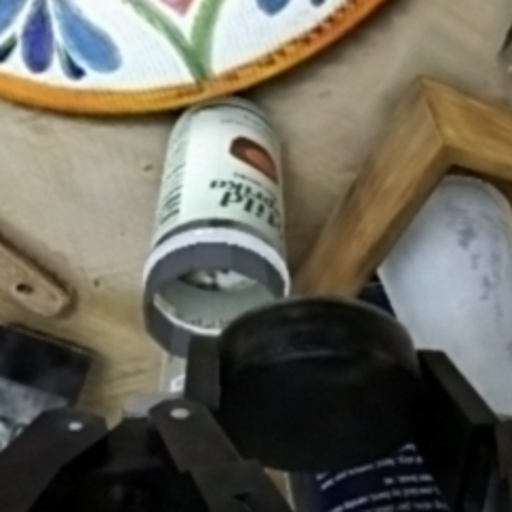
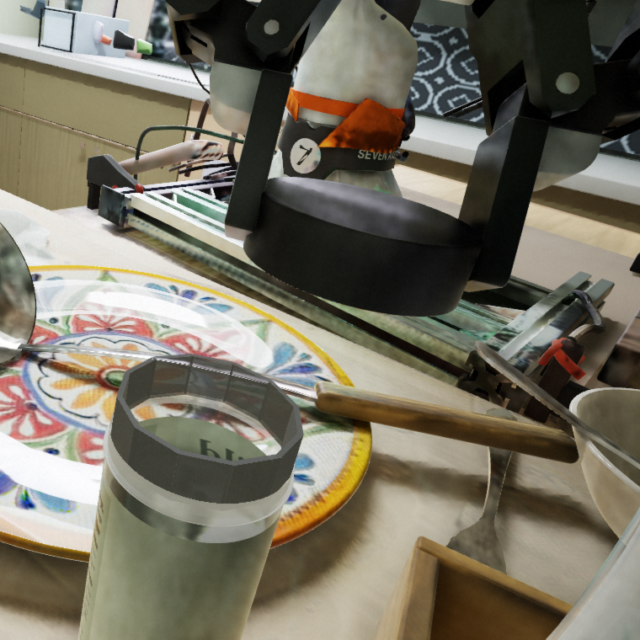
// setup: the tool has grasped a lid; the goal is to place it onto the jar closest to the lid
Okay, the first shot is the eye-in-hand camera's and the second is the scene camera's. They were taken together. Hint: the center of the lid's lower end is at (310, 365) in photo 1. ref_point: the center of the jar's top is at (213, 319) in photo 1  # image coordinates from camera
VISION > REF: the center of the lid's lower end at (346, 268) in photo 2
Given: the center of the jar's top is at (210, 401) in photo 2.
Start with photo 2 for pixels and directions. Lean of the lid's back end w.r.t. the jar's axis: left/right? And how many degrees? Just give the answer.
0.9° right
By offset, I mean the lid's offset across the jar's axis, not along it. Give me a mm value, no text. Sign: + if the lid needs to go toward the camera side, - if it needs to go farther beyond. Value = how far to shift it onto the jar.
22.8
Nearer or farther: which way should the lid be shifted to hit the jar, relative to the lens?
Nearer
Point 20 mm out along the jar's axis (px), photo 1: (211, 369)
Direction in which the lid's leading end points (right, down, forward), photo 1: [0.06, -0.66, 0.75]
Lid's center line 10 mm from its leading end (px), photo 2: (359, 230)
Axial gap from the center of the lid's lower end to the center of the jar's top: 33.4 mm
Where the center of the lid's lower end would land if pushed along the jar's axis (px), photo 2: (310, 383)
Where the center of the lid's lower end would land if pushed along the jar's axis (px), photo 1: (302, 275)
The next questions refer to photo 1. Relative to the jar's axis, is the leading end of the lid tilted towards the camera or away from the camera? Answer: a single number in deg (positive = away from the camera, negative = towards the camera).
0.0
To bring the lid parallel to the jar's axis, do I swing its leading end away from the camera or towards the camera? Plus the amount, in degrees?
0.0°
